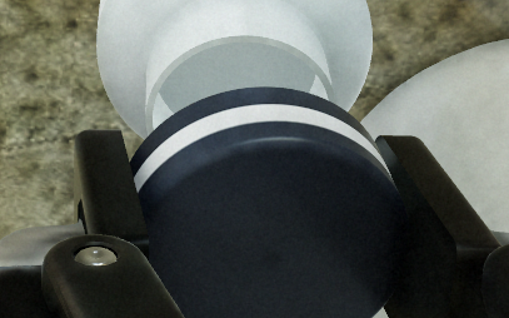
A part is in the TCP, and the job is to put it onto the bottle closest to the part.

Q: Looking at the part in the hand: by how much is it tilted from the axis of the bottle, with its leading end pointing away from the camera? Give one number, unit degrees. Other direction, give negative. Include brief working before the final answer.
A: Leading end at (251, 200)
10 mm back along its center line: (262, 241)
If it were straight, that would be at (256, 242)
The difference has a component of 0.3 px nearer to the camera
At about 5.54 px/mm, that's 0.3 / 5.54 = 0.1 mm
Its rear end leans asin(0.1 / 10) = 1° that way, so its leading end points further from the camera
So: 1

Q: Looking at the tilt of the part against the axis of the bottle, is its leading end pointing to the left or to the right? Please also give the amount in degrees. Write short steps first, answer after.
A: Leading end at (251, 200)
10 mm back along its center line: (262, 241)
If it were straight, that would be at (256, 242)
The difference has a component of 6.7 px to the right
At about 7.16 px/mm, that's 6.7 / 7.16 = 0.9 mm
Its rear end leans asin(0.9 / 10) = 5° that way, so its leading end points to the left
So: Left, 5 degrees
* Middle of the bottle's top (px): (240, 118)
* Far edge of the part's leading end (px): (262, 301)
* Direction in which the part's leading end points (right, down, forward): [0.00, -0.50, 0.87]
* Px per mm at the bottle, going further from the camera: 5.0
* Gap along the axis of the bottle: 22.9 mm
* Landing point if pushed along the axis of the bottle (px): (241, 118)
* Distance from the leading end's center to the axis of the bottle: 0.2 mm
